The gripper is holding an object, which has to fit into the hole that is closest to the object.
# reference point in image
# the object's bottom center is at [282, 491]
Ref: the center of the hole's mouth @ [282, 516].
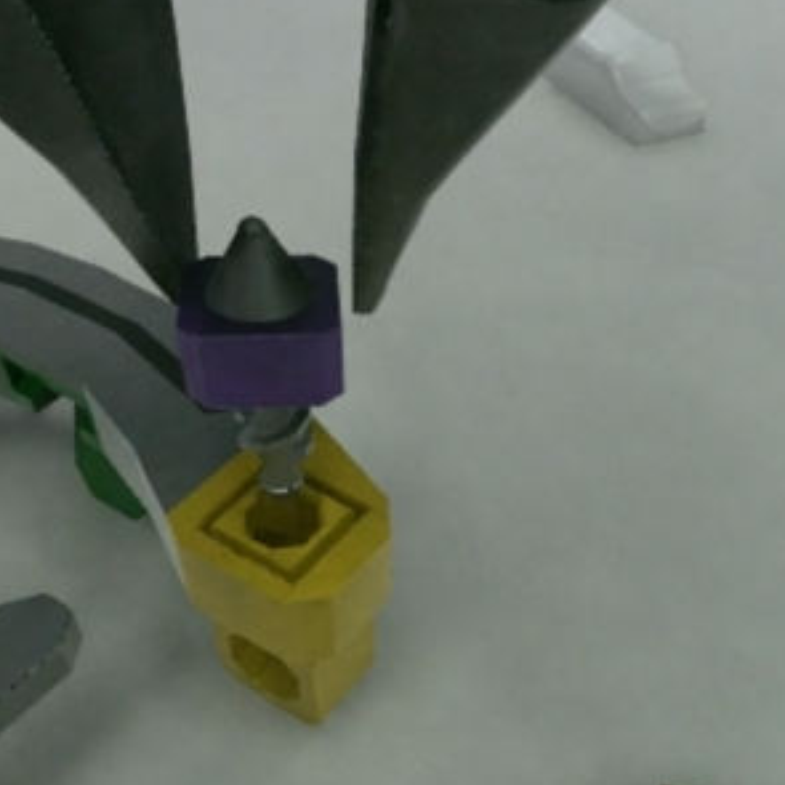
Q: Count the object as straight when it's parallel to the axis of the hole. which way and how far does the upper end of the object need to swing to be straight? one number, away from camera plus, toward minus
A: -5°
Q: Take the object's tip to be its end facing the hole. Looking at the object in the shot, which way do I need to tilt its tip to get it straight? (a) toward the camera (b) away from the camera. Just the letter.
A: b
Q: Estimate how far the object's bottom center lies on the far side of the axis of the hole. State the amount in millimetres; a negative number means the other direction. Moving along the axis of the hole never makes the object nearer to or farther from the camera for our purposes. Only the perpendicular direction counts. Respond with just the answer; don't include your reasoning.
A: +4
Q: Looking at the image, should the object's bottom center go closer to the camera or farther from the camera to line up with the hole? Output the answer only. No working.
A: Closer
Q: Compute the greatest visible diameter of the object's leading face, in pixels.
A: 39
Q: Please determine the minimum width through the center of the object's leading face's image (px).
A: 25
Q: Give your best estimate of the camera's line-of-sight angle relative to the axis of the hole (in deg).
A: 44
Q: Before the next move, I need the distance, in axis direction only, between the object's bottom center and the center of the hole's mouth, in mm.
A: 1
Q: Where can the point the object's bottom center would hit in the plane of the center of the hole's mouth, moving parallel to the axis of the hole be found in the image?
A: [282, 496]
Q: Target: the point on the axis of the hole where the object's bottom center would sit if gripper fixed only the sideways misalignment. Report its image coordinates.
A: [281, 511]
